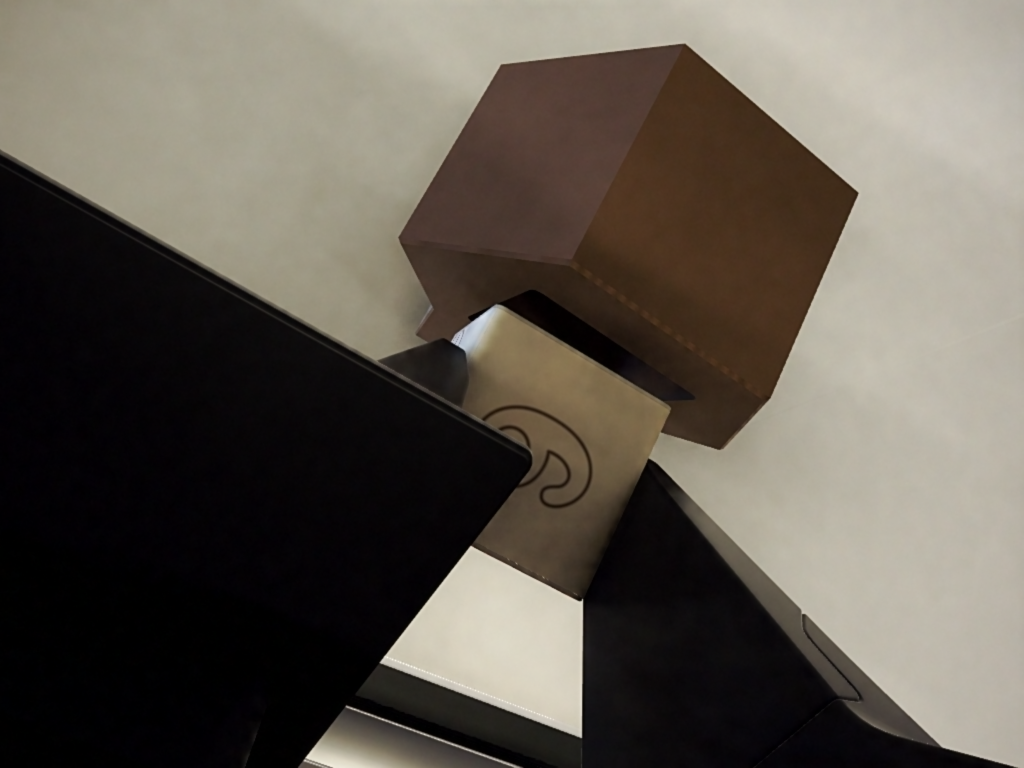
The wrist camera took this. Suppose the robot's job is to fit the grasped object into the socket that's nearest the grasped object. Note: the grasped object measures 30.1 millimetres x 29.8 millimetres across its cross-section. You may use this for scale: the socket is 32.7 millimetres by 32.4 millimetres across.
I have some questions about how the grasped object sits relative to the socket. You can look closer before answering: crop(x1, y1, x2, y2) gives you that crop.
crop(350, 160, 780, 590)
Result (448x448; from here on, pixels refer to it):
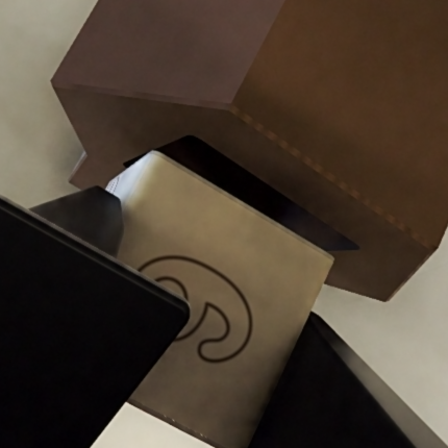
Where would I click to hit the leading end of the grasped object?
(212,216)
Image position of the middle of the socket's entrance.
(232,203)
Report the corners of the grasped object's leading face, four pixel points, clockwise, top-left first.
(108,181), (154,147), (339,258), (255,266)
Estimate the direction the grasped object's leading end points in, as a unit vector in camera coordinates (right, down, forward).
[0.45, -0.87, 0.20]
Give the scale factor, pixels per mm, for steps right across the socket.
6.1
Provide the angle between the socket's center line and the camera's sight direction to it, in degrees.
73.2°
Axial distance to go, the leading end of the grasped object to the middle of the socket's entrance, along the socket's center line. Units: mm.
5.7 mm
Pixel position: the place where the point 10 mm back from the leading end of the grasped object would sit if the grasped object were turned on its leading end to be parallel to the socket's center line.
(183,273)
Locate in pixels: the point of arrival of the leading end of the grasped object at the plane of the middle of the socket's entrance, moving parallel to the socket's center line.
(228,184)
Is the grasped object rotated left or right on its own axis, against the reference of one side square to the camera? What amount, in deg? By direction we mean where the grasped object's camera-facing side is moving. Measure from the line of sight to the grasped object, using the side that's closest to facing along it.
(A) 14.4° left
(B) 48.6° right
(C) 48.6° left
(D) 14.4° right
D
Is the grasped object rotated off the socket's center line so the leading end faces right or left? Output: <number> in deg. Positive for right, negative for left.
-0.2
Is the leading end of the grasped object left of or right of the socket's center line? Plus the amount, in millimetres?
left, 1.8 mm
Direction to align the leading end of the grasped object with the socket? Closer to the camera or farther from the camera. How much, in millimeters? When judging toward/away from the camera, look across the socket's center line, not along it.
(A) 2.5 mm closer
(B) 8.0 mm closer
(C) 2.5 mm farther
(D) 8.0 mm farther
D
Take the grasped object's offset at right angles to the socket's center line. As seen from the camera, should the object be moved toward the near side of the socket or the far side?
far
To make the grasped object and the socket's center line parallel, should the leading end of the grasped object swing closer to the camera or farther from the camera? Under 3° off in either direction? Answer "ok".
ok
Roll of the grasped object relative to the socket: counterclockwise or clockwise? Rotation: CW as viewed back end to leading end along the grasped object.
counterclockwise
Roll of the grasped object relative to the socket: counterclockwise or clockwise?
counterclockwise
